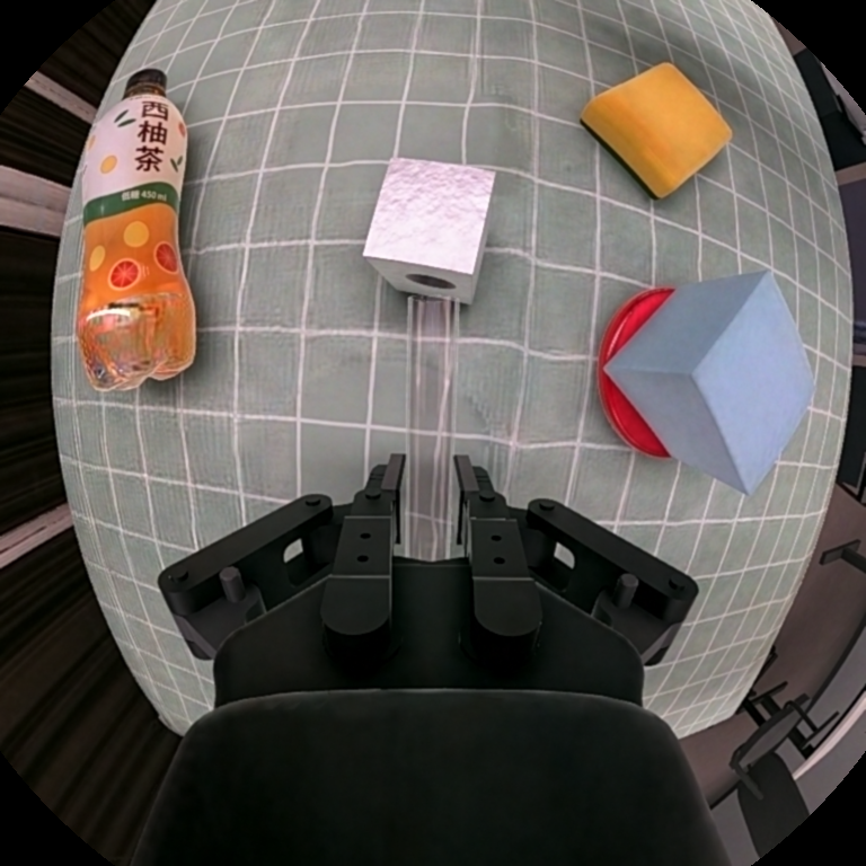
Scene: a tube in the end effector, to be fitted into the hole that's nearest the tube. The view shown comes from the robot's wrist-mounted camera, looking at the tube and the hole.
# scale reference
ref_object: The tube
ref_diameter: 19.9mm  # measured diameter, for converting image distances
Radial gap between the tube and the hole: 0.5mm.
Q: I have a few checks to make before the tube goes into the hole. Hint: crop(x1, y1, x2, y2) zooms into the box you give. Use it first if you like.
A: crop(380, 210, 620, 450)
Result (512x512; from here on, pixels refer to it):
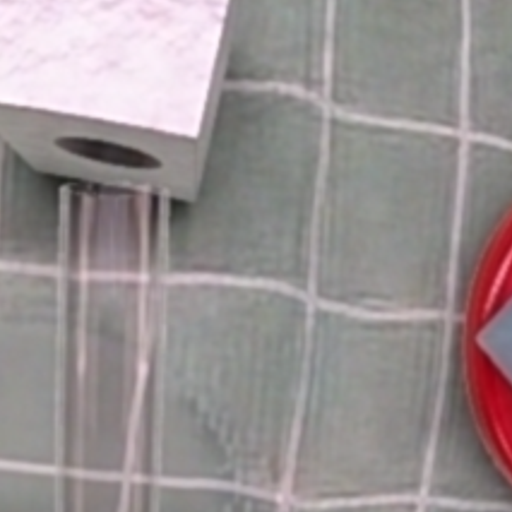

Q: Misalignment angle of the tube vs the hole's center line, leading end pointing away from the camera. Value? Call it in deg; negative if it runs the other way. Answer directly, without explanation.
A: -1

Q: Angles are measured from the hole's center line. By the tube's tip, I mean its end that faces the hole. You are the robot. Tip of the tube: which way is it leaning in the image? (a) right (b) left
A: b

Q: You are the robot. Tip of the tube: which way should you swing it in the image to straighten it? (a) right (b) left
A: a

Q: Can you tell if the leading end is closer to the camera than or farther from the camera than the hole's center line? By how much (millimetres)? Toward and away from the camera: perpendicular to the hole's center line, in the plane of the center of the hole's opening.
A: Hard to tell from this view: somewhere between 6 mm closer and 4 mm farther. A closer look or another angle would help.
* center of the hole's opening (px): [108, 153]
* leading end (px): [115, 188]
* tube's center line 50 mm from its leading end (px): [108, 454]
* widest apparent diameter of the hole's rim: 111 px
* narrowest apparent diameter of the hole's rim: 22 px
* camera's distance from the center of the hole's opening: 15.2 cm
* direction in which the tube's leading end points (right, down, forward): [0.03, -0.98, -0.22]
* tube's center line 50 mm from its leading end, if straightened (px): [56, 449]
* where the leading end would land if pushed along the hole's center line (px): [123, 154]
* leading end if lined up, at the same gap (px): [100, 187]
